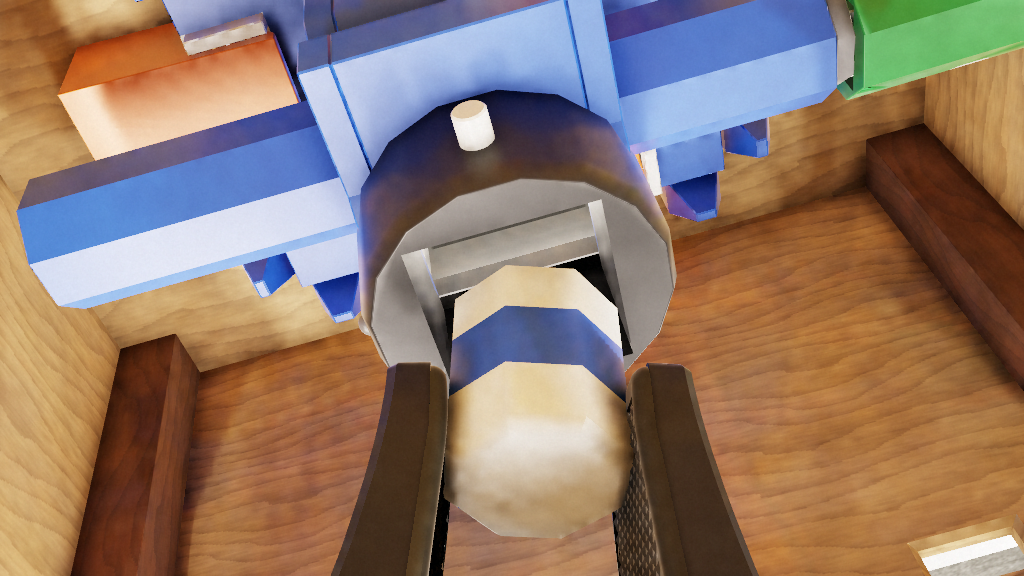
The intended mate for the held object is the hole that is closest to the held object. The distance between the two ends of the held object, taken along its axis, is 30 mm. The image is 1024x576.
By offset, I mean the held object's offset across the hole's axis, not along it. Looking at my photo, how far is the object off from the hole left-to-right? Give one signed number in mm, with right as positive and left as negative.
+0.8 mm
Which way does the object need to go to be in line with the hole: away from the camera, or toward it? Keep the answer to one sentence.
It needs to go away from the camera.
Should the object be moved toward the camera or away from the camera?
away from the camera
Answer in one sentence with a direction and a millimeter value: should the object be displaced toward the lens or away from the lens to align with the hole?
It should be displaced 1.6 mm away from the lens.
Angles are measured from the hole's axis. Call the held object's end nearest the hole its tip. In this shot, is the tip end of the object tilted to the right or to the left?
It's tilted to the right.
